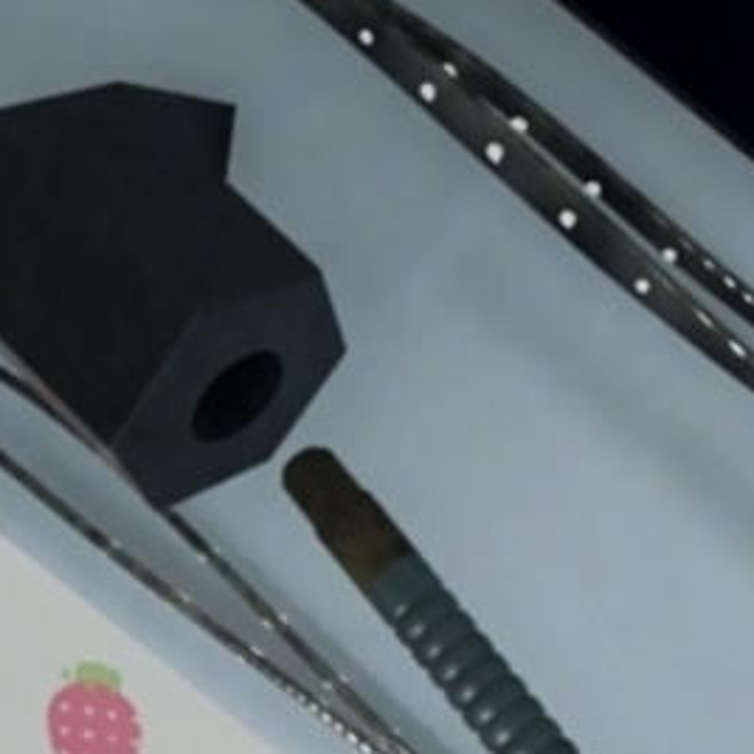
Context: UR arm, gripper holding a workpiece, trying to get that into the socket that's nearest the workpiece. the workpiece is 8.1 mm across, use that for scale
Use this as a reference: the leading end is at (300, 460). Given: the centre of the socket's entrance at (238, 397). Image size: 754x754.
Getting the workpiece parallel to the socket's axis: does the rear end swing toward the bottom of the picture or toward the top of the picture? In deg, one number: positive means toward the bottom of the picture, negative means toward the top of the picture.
-7
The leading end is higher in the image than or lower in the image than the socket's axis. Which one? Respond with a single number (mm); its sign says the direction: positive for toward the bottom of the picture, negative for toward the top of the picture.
+0.2
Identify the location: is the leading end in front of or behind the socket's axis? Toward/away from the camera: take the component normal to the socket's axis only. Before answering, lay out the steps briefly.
Leading end at (300, 460), socket at (238, 397)
Gap along the axis ≈ 7.4 mm
Pushed straight in, it lands at (259, 421)
Its miss has a component of 31.8 px away from the viewer
Scale that way ≈ 4.11 px/mm
Offset = 31.8 / 4.11 = 7.7 mm
So: behind
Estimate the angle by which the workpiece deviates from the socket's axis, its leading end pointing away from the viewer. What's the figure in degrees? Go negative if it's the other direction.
-3
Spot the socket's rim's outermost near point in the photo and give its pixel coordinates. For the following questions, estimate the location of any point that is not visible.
(216, 376)
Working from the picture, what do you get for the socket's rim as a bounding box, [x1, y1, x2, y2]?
[191, 350, 283, 442]
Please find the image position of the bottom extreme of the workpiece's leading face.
(276, 480)
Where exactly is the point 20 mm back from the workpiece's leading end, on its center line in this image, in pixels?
(403, 588)
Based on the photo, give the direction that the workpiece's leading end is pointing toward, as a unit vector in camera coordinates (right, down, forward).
[-0.63, -0.76, 0.16]
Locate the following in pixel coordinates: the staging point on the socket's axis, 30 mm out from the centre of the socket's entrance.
(417, 571)
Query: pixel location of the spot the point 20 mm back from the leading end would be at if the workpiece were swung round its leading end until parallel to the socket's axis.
(415, 573)
